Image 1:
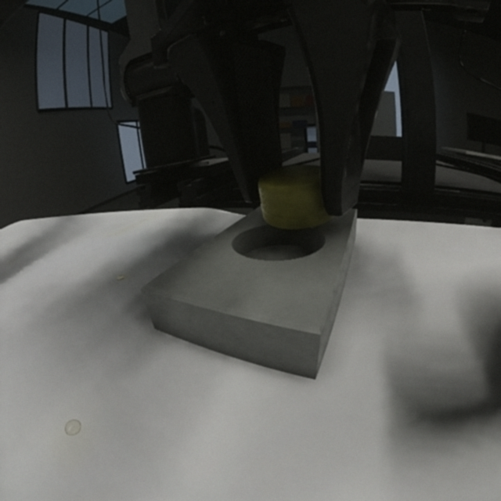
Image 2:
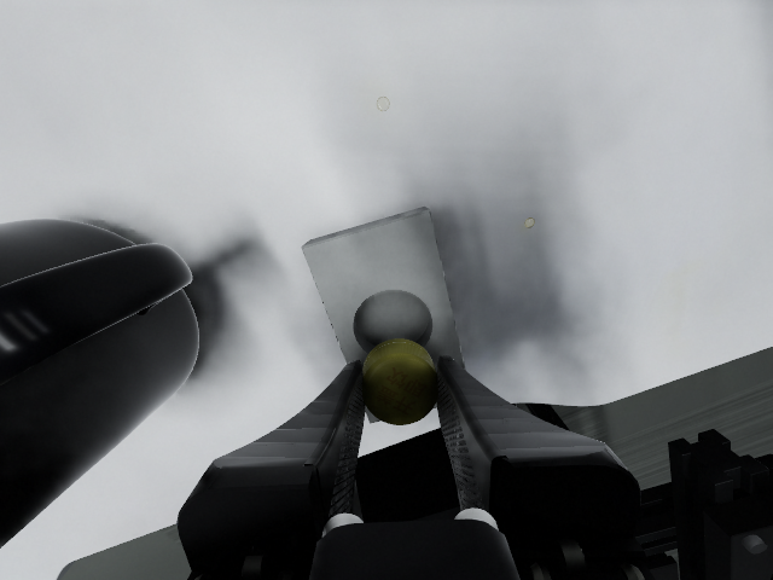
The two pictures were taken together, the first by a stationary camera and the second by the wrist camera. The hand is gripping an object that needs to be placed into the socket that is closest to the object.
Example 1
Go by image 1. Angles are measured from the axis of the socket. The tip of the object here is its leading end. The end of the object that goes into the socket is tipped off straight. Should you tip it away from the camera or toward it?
toward
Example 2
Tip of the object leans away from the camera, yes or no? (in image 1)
Yes
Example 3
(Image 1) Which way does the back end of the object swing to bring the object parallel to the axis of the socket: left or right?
right
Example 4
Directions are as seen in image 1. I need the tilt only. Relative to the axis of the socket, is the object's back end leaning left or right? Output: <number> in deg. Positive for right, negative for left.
-5
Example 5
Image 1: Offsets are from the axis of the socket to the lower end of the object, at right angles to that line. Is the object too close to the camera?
No.
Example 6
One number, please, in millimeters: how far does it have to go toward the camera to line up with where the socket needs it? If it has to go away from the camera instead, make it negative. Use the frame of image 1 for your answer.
+17.3 mm
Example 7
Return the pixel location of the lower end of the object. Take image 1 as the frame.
[300, 211]
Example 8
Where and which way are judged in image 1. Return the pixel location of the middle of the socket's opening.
[278, 239]
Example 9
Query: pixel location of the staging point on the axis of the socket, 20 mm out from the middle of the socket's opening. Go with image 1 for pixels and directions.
[275, 185]
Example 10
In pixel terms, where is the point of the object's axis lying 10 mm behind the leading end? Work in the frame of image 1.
[297, 189]
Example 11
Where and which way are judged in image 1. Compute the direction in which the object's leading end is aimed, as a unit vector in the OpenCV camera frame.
[0.20, 0.83, 0.52]
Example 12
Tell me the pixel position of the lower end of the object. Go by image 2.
[398, 372]
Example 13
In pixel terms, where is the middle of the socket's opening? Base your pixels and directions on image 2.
[392, 327]
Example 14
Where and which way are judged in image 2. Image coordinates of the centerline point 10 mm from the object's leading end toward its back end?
[399, 383]
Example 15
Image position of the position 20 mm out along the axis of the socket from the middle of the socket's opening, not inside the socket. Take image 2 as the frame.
[394, 352]
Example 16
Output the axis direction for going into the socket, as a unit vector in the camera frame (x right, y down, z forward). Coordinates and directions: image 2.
[-0.02, -0.34, 0.94]
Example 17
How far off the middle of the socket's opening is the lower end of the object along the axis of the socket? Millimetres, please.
5.2 mm
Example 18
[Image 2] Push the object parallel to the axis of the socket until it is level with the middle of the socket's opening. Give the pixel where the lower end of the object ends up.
[397, 365]
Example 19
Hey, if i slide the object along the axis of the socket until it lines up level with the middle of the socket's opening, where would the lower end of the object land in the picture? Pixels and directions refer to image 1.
[300, 223]
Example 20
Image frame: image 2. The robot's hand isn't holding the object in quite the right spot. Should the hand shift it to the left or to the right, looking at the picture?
It should shift it to the left.
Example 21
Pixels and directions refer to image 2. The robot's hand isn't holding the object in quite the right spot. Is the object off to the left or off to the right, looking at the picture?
It's off to the right.
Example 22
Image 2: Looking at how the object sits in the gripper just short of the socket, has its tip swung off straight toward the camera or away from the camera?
Its tip has swung 10° away from the camera.
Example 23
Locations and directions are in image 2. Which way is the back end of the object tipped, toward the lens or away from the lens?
Toward the lens
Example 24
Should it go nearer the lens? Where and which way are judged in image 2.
Yes
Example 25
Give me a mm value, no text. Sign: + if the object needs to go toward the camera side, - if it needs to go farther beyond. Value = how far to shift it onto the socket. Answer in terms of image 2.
19.5
